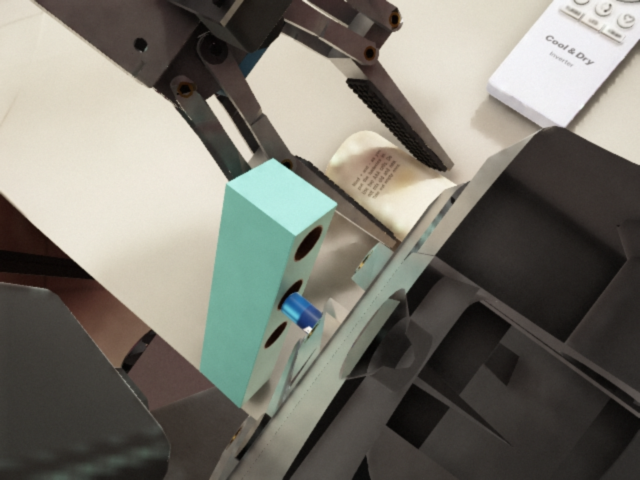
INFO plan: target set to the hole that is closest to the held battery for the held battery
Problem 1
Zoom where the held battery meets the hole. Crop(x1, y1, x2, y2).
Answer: crop(250, 250, 350, 350)
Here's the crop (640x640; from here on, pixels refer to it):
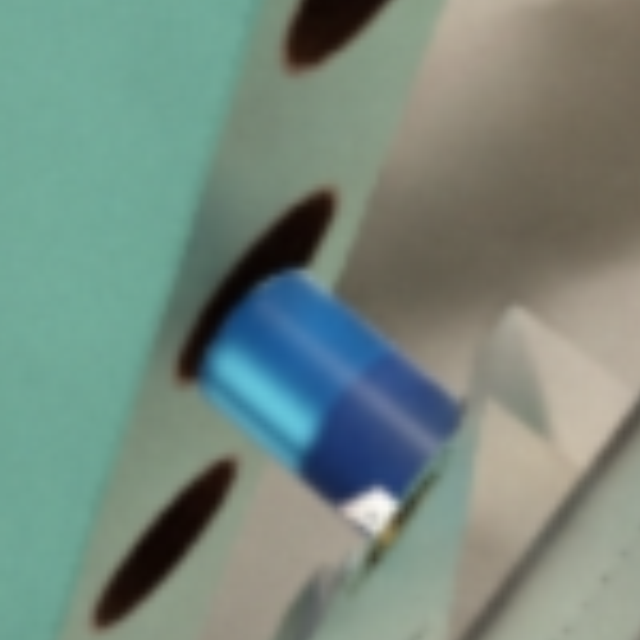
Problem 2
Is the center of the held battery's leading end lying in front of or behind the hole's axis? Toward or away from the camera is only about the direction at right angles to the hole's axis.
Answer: In front
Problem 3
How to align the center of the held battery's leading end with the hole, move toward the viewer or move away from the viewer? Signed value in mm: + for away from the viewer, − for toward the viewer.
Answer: 7
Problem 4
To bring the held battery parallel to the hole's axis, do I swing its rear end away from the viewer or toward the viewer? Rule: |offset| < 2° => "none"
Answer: Away
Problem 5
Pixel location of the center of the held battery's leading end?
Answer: (247, 328)
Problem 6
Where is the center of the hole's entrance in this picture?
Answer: (257, 286)
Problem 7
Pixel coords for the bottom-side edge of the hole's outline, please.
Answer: (182, 380)
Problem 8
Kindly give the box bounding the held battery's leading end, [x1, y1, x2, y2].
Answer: [191, 264, 301, 392]
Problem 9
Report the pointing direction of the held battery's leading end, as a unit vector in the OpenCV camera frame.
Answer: [-0.75, -0.56, 0.35]
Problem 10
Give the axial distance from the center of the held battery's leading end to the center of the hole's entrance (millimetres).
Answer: 3
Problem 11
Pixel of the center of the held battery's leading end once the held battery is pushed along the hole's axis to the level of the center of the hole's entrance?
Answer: (212, 300)
